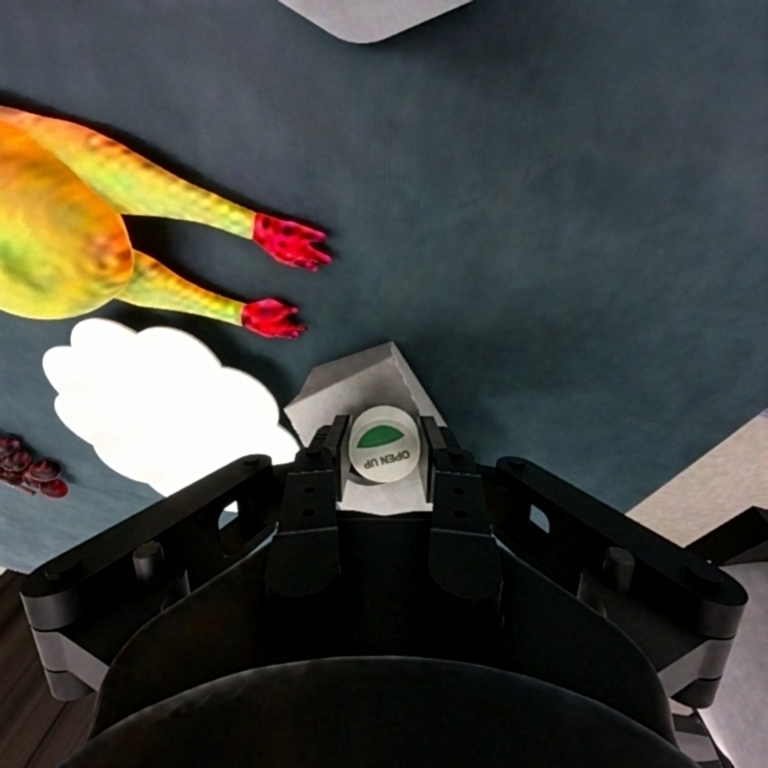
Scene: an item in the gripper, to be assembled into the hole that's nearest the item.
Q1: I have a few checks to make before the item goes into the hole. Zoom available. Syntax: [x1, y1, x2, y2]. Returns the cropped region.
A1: [310, 370, 480, 540]
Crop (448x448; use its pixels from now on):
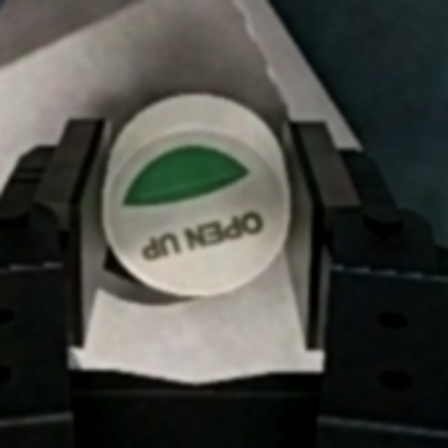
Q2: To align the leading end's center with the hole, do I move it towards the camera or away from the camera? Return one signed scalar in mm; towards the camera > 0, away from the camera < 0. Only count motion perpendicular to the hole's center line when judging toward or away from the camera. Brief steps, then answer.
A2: Leading end at (196, 178), hole at (156, 212)
Gap along the axis ≈ 3.1 mm
Pushed straight in, it lands at (196, 172)
Its miss has a component of 40.8 px towards the camera
Scale that way ≈ 5.23 px/mm
Offset = 40.8 / 5.23 = 7.8 mm
So: -7.8
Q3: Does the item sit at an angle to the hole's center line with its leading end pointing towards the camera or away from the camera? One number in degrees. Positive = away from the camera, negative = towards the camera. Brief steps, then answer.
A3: Leading end at (196, 178)
10 mm back along its center line: (196, 203)
If it were straight, that would be at (197, 199)
The difference has a component of 4.3 px away from the camera
At about 5.69 px/mm, that's 4.3 / 5.69 = 0.8 mm
Its rear end leans asin(0.8 / 10) = 5° that way, so its leading end points towards the camera
So: -5
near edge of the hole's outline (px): (159, 114)
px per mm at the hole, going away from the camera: 5.2
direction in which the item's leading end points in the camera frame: [0.00, -0.26, 0.96]
